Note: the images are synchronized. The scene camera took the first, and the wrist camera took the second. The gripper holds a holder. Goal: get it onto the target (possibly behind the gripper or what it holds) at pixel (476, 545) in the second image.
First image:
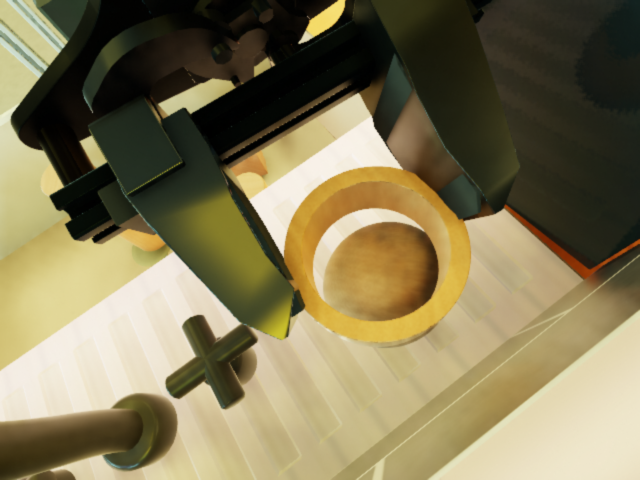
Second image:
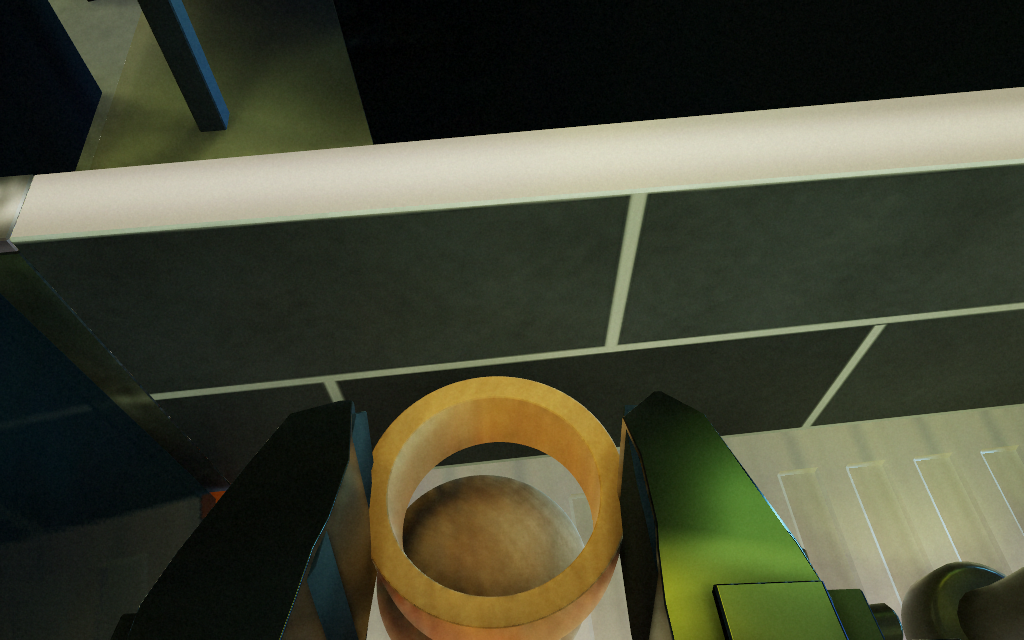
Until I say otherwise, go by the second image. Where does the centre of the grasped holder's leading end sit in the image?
[497, 527]
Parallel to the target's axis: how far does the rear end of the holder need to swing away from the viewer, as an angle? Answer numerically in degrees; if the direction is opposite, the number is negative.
-4
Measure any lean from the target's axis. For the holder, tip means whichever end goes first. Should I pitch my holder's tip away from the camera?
Yes.
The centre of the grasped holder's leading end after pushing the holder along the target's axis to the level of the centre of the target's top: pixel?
[499, 541]
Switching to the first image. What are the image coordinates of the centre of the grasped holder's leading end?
[374, 265]
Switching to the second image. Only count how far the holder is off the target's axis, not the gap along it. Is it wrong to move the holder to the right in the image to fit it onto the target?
Yes
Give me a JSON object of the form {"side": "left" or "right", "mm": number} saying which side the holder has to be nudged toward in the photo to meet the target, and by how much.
{"side": "left", "mm": 4.2}
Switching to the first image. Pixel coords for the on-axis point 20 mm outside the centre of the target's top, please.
[385, 237]
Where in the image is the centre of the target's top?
[386, 264]
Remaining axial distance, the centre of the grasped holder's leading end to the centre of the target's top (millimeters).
7.8 mm
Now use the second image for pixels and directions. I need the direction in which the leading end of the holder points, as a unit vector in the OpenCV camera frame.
[0.02, 0.62, 0.78]
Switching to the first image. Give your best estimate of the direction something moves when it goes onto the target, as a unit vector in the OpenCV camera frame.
[0.18, 0.37, 0.91]
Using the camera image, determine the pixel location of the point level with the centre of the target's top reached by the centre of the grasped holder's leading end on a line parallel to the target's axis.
[375, 274]
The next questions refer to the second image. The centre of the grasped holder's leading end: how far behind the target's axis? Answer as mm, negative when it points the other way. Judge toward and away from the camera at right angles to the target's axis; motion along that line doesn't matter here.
0.1
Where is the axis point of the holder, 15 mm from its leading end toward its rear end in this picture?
[493, 488]
